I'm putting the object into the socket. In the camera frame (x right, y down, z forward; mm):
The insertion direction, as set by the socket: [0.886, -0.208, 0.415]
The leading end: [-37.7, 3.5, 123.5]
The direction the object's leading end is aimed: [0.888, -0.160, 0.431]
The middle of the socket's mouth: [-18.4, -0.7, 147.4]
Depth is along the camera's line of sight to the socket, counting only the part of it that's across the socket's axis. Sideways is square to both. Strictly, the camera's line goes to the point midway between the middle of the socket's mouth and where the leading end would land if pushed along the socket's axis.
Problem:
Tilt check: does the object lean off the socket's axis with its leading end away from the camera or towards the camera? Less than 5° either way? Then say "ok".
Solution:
ok
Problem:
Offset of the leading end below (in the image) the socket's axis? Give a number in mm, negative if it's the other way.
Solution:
-1
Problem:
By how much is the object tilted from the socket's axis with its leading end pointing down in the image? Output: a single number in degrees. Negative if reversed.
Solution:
3
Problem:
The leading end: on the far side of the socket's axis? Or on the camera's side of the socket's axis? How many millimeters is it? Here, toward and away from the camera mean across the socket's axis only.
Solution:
camera's side, 14 mm
